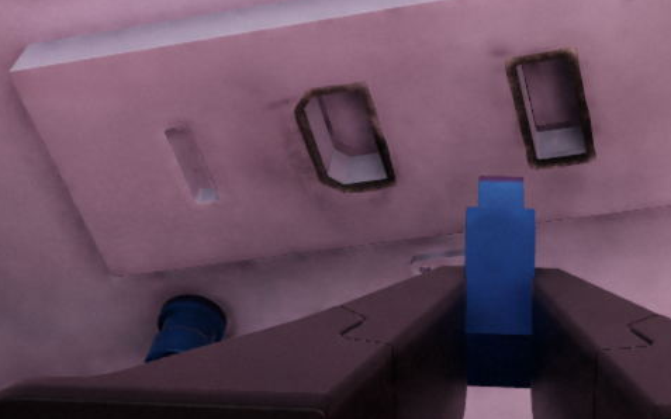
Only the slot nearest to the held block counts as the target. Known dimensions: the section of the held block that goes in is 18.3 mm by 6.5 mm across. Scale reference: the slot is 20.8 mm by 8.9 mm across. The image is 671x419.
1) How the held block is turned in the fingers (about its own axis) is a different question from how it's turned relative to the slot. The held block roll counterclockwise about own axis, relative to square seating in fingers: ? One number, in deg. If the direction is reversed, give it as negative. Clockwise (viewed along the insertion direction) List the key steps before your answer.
Across its leading end, its midline runs from (479, 224) to (522, 225)
Square in the fingers, that would run from (479, 224) to (522, 225)
So it's rolled about 0°
Final answer: 0
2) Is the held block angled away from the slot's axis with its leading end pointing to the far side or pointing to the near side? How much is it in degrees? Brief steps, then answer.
Leading end at (500, 224)
20 mm back along its center line: (499, 324)
If it were straight, that would be at (499, 326)
The difference has a component of 2.7 px to the near side
At about 5.31 px/mm, that's 2.7 / 5.31 = 0.5 mm
Its rear end leans asin(0.5 / 20) = 1° that way, so its leading end points to the far side
Final answer: Far side, 1°
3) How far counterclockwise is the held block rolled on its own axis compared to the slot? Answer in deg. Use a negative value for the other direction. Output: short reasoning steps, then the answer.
Across its leading end, its midline runs from (479, 224) to (522, 225)
Matched to the slot, that would run from (479, 227) to (522, 222)
So it's rolled about 12° clockwise
Final answer: -12
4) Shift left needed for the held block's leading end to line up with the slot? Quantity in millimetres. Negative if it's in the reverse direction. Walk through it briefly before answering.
Leading end at (500, 224), slot at (552, 111)
Gap along the axis ≈ 27.1 mm
Pushed straight in, it lands at (502, 117)
Its miss has a component of 50.0 px left
Scale that way ≈ 5.89 px/mm
Offset = 50.0 / 5.89 = 8.5 mm
Final answer: -8.5
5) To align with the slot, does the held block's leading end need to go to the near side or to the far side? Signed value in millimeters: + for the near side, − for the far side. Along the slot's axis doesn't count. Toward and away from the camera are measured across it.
1.0
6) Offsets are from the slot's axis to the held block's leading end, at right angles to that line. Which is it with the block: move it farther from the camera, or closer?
Move it closer to the camera, 1.0 mm.
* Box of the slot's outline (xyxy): [514, 57, 587, 162]
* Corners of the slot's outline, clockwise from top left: (514, 65), (568, 57), (587, 155), (537, 162)
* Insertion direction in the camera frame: [0.07, -0.52, 0.85]
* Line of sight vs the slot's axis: 36°
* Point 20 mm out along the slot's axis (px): (556, 188)
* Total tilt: 1°
